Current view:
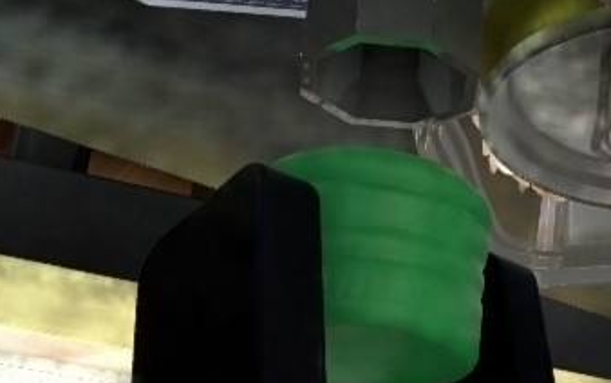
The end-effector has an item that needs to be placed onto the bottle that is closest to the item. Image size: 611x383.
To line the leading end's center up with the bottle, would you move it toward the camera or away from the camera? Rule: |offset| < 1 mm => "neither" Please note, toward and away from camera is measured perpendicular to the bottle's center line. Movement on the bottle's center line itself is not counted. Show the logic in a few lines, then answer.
Leading end at x=371, y=193, bottle at x=388, y=84
Gap along the axis ≈ 12.1 mm
Pushed straight on, it lands at x=380, y=94
Its miss has a component of 10.7 px away from the camera
Scale that way ≈ 4.56 px/mm
Offset = 10.7 / 4.56 = 2.3 mm
=> toward

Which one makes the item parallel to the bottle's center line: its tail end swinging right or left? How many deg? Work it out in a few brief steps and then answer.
Leading end at x=371, y=193
10 mm back along its center line: x=360, y=282
If it were straight, that would be at x=363, y=281
The difference has a component of 3.2 px left
At about 9.83 px/mm, that's 3.2 / 9.83 = 0.3 mm
Its tail end leans asin(0.3 / 10) = 2° that way, so its leading end points right
=> right, 2 degrees

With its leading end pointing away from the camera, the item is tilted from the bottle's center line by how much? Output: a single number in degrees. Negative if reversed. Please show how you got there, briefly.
If it were straight, the item would be seen about 64° from end-on
It's seen about 67° from end-on
Its tail end leans 67 - 64 = 3° away from the camera, so its leading end points toward the camera
=> -3
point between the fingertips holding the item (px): x=338, y=266
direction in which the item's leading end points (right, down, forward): [0.07, -0.87, 0.50]
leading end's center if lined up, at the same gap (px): x=380, y=183
